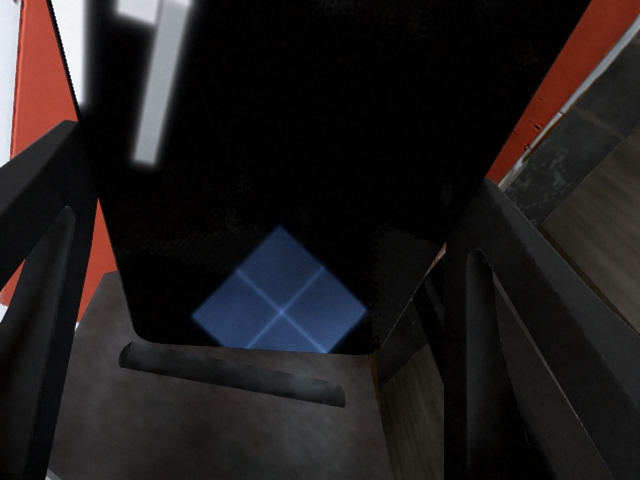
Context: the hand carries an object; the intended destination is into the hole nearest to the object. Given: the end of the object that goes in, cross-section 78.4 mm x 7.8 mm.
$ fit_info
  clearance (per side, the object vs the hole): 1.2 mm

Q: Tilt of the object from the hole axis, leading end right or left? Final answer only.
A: Right
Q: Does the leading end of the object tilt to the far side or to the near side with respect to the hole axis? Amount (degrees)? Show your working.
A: If it were straight, the object would be seen about 43° from end-on
It's seen about 29° from end-on
Its back end leans 43 - 29 = 14° to the near side, so its leading end points to the far side
Answer: 14 deg to the far side
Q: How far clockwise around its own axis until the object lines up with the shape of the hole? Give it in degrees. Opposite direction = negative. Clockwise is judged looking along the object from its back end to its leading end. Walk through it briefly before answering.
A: Across its leading end, its midline runs from (148, 335) to (367, 348)
Matched to the hole, that would run from (149, 334) to (367, 348)
So it's rolled about 0°
Answer: 0
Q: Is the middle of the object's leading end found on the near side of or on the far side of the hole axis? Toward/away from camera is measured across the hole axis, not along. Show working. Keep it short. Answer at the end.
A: Leading end at (262, 341), hole at (243, 376)
Gap along the axis ≈ 17.5 mm
Pushed straight in, it lands at (245, 372)
Its miss has a component of 4.8 px to the far side
Scale that way ≈ 2.41 px/mm
Offset = 4.8 / 2.41 = 2.0 mm
Answer: Far side
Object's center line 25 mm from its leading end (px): (270, 298)
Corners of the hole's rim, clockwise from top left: (125, 340), (343, 384), (346, 408), (115, 366)
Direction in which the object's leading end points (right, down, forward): [-0.19, 0.68, 0.71]
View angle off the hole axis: 38 deg
